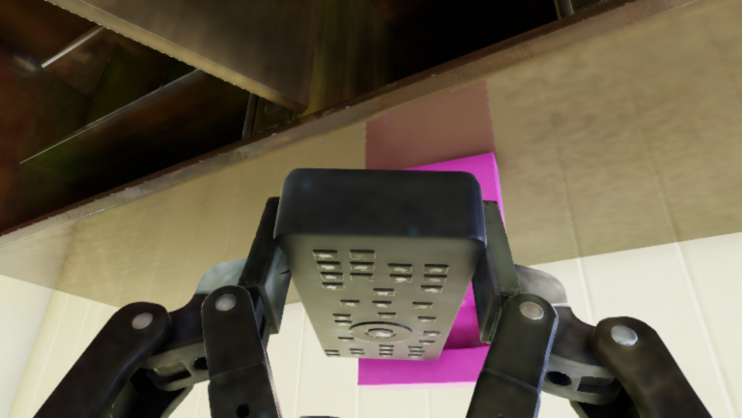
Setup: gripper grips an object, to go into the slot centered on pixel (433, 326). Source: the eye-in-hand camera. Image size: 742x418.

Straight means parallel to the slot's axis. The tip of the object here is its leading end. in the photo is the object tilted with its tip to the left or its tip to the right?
left
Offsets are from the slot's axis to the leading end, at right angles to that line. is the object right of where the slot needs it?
no
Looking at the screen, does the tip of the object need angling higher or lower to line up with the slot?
Higher
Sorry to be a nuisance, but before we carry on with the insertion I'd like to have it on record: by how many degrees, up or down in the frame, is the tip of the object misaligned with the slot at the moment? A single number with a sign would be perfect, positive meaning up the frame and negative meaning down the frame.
-3°
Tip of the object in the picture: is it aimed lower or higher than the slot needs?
lower
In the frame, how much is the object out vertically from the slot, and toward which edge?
6.1 mm, toward the bottom edge
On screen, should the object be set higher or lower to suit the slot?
higher
